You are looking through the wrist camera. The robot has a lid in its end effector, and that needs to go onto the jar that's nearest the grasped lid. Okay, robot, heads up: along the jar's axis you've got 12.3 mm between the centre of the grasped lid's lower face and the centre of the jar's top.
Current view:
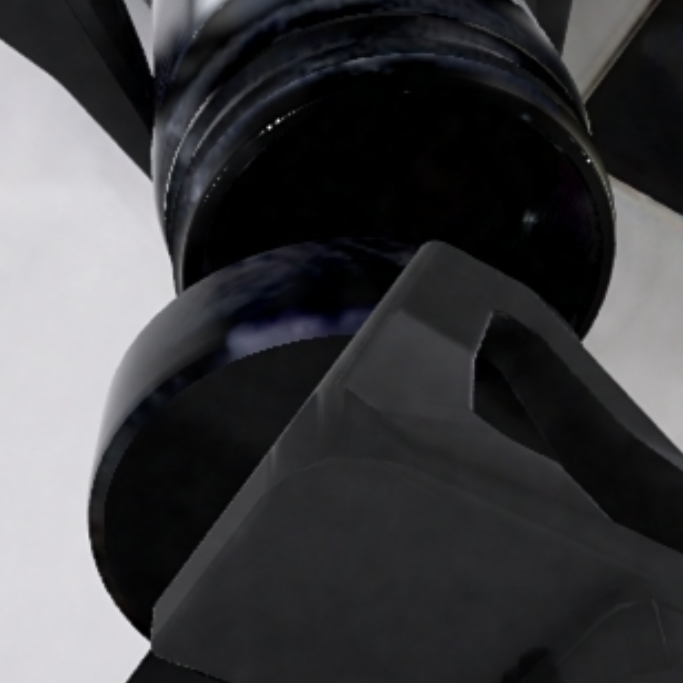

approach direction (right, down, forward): [-0.19, -0.58, 0.79]
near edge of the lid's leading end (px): [300, 238]
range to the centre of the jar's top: 17.6 cm
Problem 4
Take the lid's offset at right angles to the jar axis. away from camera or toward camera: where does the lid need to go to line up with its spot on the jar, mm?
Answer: toward camera, 16 mm
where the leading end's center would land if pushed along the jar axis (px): [345, 390]
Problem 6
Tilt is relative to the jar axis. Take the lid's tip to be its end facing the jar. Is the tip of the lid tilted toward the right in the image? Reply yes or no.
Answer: yes
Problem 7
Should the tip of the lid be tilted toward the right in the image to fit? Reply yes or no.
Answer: no
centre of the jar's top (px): [406, 278]
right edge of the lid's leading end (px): [603, 401]
